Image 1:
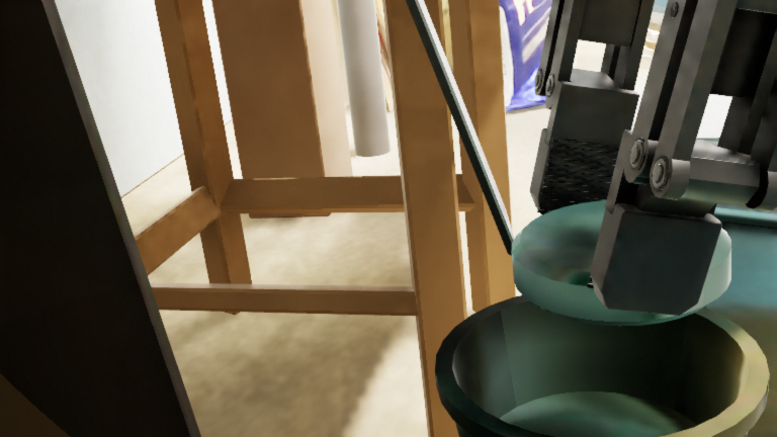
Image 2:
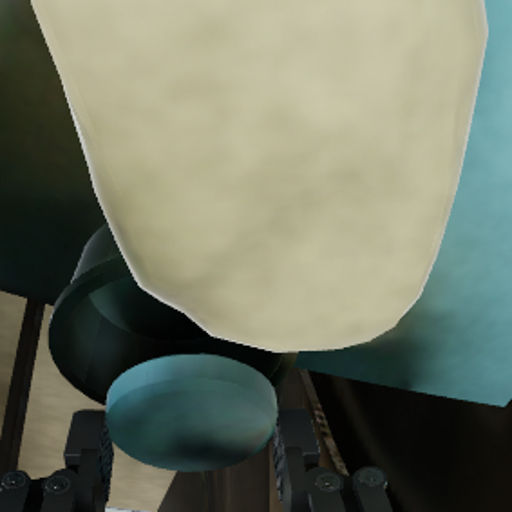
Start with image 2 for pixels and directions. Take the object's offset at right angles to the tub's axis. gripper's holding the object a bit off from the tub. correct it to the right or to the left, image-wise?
to the left

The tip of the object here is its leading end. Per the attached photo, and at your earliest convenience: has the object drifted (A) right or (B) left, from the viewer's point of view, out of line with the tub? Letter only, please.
A

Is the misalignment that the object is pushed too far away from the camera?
No

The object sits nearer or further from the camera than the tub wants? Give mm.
Nearer, 4 mm.

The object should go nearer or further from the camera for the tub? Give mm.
Further, 4 mm.
